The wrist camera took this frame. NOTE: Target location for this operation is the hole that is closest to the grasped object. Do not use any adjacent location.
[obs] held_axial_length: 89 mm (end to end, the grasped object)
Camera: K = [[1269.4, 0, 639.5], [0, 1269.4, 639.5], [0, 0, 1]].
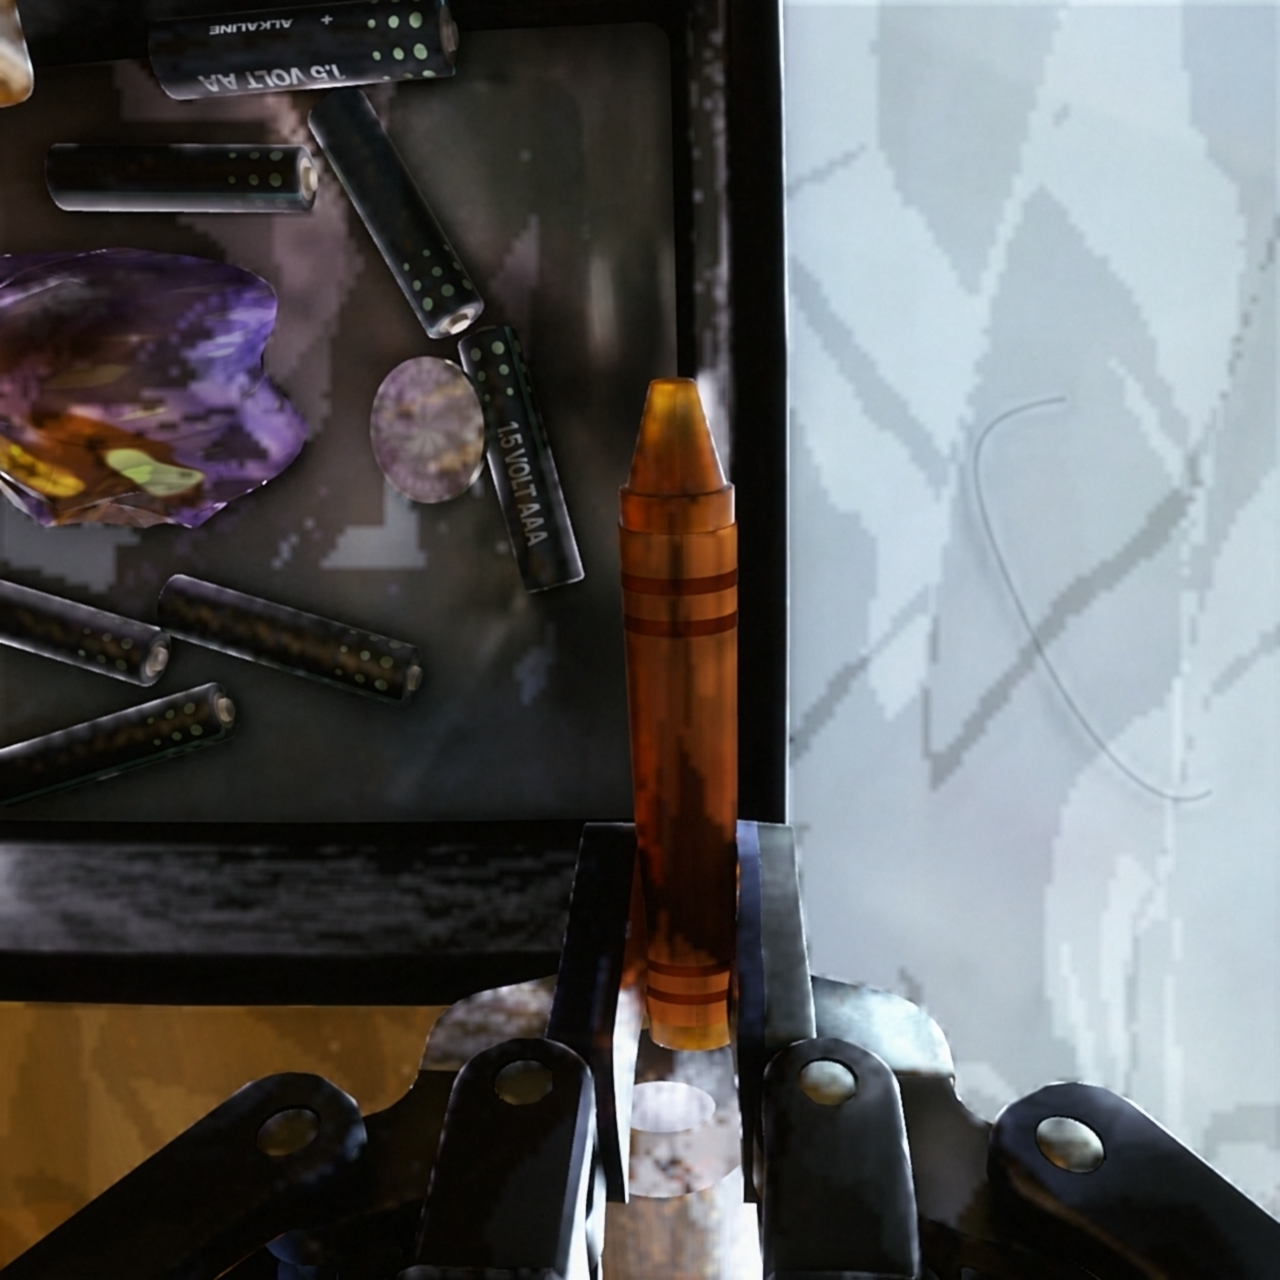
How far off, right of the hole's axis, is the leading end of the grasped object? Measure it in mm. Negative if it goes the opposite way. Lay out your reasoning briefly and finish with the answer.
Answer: Leading end at (692, 1036), hole at (662, 1106)
Gap along the axis ≈ 7.9 mm
Pushed straight in, it lands at (693, 1076)
Its miss has a component of 33.0 px right
Scale that way ≈ 7.63 px/mm
Offset = 33.0 / 7.63 = 4.3 mm
Final answer: 4.3
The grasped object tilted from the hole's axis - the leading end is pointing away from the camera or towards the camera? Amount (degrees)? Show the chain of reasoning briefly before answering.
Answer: Leading end at (692, 1036)
50 mm back along its center line: (683, 723)
If it were straight, that would be at (682, 727)
The difference has a component of 3.4 px away from the camera
At about 5.58 px/mm, that's 3.4 / 5.58 = 0.6 mm
Its back end leans asin(0.6 / 50) = 1° that way, so its leading end points towards the camera
Final answer: Towards, 1 deg
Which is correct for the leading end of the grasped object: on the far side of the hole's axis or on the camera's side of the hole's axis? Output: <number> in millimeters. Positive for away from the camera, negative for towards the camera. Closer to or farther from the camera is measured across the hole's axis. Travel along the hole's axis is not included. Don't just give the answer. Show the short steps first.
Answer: Leading end at (692, 1036), hole at (662, 1106)
Gap along the axis ≈ 7.9 mm
Pushed straight in, it lands at (693, 1076)
Its miss has a component of 29.0 px away from the camera
Scale that way ≈ 6.43 px/mm
Offset = 29.0 / 6.43 = 4.5 mm
Final answer: 4.5
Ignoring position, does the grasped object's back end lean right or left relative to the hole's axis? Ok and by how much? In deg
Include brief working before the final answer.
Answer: Leading end at (692, 1036)
50 mm back along its center line: (683, 723)
If it were straight, that would be at (682, 727)
The difference has a component of 1.1 px right
At about 9.26 px/mm, that's 1.1 / 9.26 = 0.1 mm
Its back end leans asin(0.1 / 50) = 0° that way
Final answer: 0 deg
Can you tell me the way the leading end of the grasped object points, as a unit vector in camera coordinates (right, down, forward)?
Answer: [0.04, 0.84, 0.53]
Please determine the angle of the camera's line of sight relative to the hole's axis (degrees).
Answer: 37 deg
